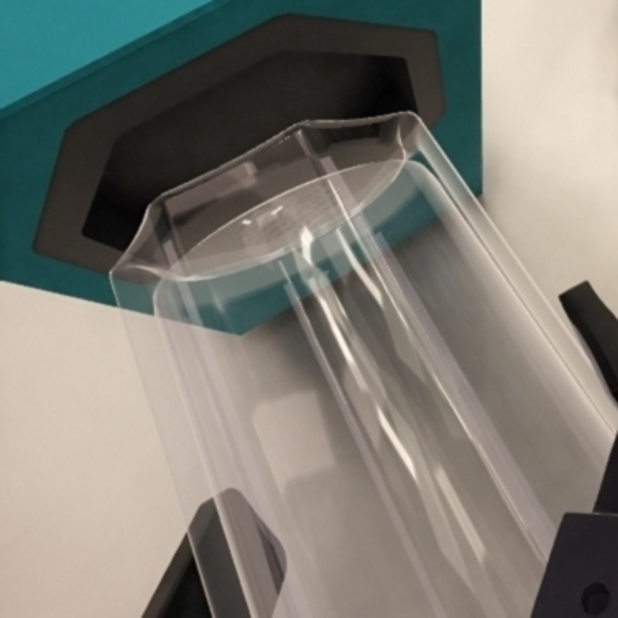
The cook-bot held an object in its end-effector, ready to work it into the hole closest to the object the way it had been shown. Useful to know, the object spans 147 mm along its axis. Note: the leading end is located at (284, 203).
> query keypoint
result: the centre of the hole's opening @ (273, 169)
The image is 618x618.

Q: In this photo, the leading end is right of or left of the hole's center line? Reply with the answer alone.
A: Left
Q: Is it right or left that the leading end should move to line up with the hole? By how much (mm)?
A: Right, 1.3 mm
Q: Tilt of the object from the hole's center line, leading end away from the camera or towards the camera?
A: Towards
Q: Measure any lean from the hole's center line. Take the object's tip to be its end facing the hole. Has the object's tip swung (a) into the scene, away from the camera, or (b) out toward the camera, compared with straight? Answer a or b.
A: b
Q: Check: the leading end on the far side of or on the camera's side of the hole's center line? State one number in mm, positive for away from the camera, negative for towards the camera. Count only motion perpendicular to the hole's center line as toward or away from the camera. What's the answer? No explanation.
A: 1.1
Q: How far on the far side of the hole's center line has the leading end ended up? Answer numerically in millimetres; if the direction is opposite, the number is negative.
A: 1.1
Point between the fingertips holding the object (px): (413, 400)
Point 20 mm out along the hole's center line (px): (313, 247)
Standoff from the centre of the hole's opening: 7.9 mm
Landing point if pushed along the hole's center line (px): (269, 174)
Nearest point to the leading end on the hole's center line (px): (288, 199)
